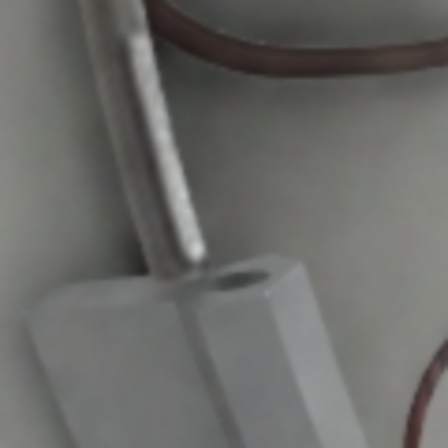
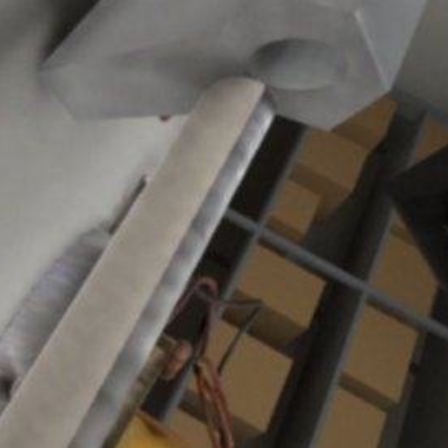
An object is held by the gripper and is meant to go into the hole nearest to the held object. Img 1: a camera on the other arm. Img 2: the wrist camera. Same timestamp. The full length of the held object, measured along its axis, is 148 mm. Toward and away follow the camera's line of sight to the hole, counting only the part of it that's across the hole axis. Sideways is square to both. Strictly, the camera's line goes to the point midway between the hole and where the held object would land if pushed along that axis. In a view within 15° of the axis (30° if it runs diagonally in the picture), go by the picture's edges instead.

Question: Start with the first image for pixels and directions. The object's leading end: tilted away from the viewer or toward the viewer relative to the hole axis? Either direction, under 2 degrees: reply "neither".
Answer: neither
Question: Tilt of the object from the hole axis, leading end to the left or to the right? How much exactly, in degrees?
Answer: left, 1 degree
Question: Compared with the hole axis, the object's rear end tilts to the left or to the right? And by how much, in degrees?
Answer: right, 1 degree
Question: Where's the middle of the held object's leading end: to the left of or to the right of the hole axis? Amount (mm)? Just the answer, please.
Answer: left, 7 mm
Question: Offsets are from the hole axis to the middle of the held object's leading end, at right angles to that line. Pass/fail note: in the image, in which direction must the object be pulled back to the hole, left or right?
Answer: Right
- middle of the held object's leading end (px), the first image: (184, 285)
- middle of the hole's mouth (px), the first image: (235, 280)
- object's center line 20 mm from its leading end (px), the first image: (142, 143)
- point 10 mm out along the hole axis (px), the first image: (213, 210)
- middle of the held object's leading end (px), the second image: (242, 90)
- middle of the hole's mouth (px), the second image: (295, 65)
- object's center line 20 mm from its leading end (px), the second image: (165, 223)
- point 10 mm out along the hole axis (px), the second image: (259, 129)
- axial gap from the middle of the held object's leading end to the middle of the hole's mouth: 1 mm
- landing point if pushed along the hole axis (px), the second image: (244, 86)
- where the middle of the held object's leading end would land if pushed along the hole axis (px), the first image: (186, 290)
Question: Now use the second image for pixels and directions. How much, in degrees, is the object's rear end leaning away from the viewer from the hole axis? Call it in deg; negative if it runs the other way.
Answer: -1
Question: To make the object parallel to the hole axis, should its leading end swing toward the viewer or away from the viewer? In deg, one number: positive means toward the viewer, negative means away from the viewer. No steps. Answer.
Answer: 1
